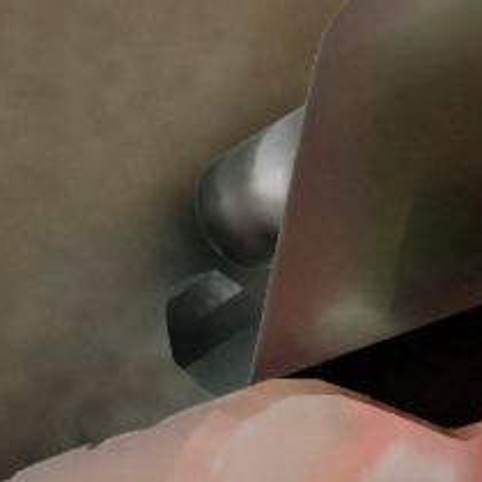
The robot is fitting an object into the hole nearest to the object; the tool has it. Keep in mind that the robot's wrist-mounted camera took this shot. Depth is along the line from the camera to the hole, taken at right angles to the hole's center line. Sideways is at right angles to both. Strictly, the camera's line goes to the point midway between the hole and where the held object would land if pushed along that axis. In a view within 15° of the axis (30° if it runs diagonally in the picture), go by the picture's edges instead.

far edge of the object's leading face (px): (275, 192)

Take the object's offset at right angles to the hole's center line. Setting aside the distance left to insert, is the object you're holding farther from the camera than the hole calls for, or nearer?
Farther

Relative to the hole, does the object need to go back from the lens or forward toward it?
Forward toward the lens, 5.0 mm.
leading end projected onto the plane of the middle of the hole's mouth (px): (224, 225)

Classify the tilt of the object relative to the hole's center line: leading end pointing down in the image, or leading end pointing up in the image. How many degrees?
4° up
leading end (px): (238, 216)

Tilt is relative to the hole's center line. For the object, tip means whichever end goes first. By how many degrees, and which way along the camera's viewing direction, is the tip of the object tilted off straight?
4° away from the camera

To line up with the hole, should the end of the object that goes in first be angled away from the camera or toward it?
toward
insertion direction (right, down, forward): [-0.68, 0.46, 0.57]
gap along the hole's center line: 1.3 mm
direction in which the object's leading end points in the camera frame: [-0.68, 0.38, 0.63]
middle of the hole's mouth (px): (223, 336)
